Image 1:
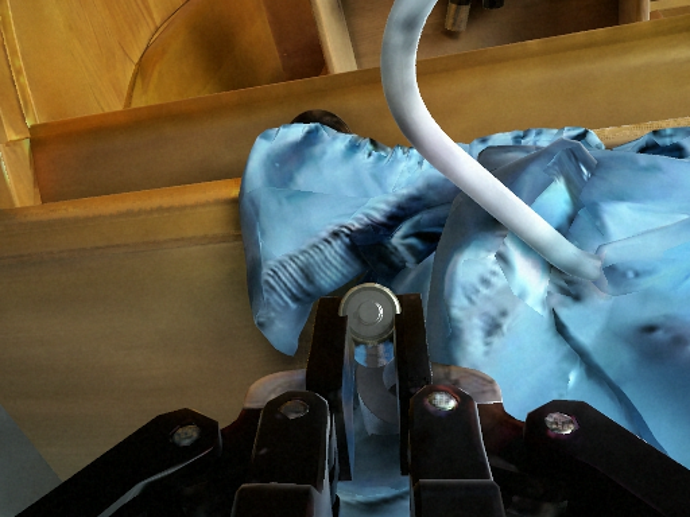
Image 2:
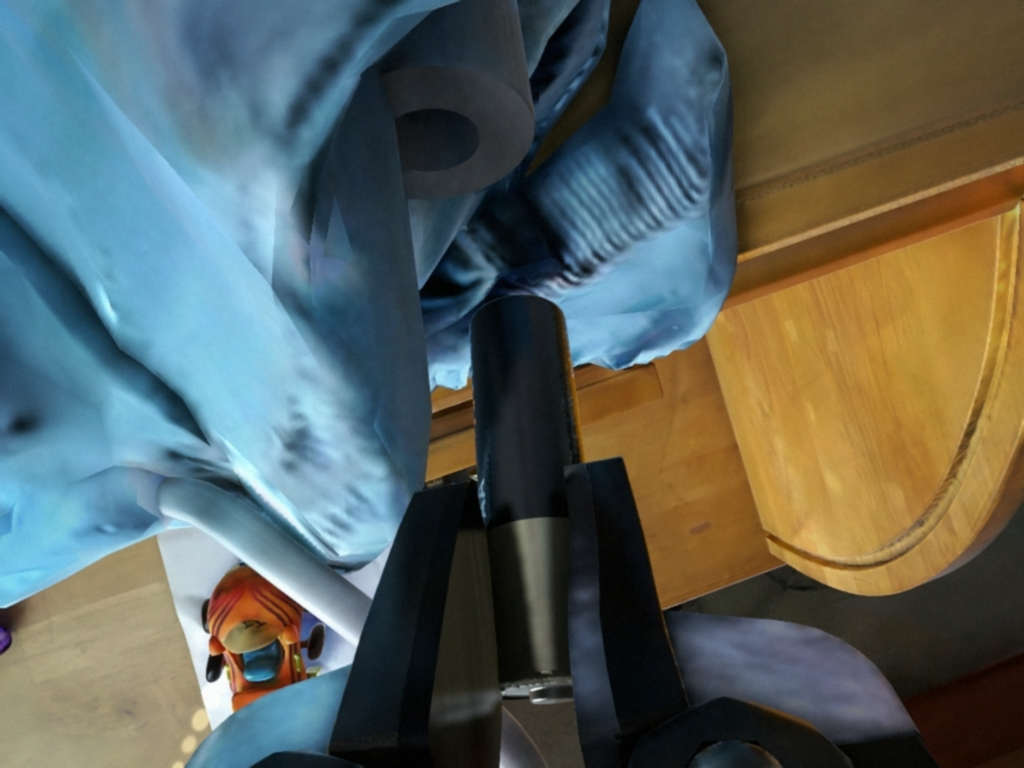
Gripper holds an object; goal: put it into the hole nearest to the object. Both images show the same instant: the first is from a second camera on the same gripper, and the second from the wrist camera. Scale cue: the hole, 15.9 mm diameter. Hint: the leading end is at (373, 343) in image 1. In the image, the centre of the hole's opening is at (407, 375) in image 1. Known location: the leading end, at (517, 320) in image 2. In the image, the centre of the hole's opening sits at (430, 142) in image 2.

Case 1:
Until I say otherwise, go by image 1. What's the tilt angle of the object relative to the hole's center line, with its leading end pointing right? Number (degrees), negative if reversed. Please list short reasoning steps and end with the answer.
Leading end at (373, 343)
50 mm back along its center line: (369, 312)
If it were straight, that would be at (364, 261)
The difference has a component of 3.3 px right
At about 4.57 px/mm, that's 3.3 / 4.57 = 0.7 mm
Its tail end leans asin(0.7 / 50) = 1° that way, so its leading end points left
Answer: -1

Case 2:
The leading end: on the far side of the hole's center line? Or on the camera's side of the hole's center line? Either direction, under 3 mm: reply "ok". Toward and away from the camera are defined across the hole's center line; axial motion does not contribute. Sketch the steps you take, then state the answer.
Image 1: leading end at (373, 343), hole at (407, 375)
Image 2: leading end at (517, 320), hole at (430, 142)
Let g be the gap along the axis, d the offset away from image 1's camera, and s the offset to the right in image 1
s ≈ -10.0 mm
In image 1 it looks 8.8 mm out along the axis: 0.32 g + 0.95 d + 0.07 s = 8.8
In image 2 it looks 25.0 mm out along the axis: 0.81 g + 0.58 d + 0.1 s = 25.0
Solving: g = 32.9 mm, d = -1.1 mm
Answer: ok

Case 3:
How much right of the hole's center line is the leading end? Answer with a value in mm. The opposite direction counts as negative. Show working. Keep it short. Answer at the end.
Leading end at (373, 343), hole at (407, 375)
Gap along the axis ≈ 33.0 mm
Pushed straight in, it lands at (377, 380)
Its miss has a component of 30.2 px left
Scale that way ≈ 3.02 px/mm
Offset = 30.2 / 3.02 = 10.0 mm
Answer: -10.0

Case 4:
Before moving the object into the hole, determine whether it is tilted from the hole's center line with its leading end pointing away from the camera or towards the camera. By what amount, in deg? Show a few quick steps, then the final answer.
Leading end at (373, 343)
50 mm back along its center line: (369, 312)
If it were straight, that would be at (364, 261)
The difference has a component of 47.9 px towards the camera
At about 4.1 px/mm, that's 47.9 / 4.1 = 11.7 mm
Its tail end leans asin(11.7 / 50) = 14° that way, so its leading end points away from the camera
Answer: 14 deg away
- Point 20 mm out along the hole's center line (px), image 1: (407, 354)
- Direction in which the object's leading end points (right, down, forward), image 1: [0.06, 0.26, 0.96]
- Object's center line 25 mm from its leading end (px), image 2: (532, 483)
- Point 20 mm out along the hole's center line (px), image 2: (442, 254)
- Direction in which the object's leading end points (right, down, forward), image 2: [-0.08, -0.86, 0.50]
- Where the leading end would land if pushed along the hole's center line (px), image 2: (491, 126)
